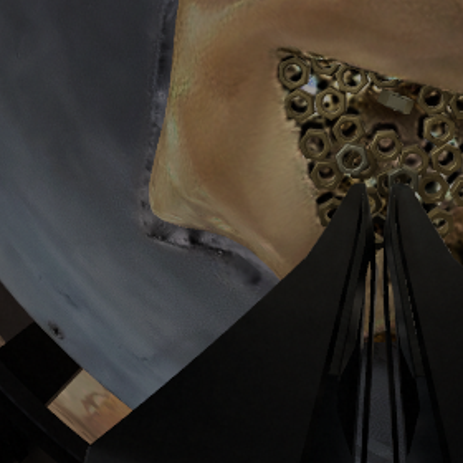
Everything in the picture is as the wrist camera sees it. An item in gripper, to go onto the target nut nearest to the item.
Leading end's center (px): x=377, y=229
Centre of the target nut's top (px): x=366, y=204
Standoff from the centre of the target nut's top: 1.22 cm
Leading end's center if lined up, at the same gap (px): x=364, y=220
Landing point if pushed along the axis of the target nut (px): x=377, y=212
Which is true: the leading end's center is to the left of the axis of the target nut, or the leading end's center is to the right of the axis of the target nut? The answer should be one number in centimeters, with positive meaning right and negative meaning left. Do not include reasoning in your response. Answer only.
0.32
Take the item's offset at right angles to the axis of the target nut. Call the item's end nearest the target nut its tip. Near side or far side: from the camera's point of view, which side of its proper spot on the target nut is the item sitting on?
Far side
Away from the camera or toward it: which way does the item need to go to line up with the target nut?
toward
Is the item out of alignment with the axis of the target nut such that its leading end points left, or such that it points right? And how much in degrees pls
Unclear from this view: probably between 18° left and 10° right. I'd look again from closer, or from another side.
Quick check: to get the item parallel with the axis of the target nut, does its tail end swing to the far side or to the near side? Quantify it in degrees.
Unclear from this view: probably between 8° to the near side and 22° to the far side. A closer look or another angle would help.
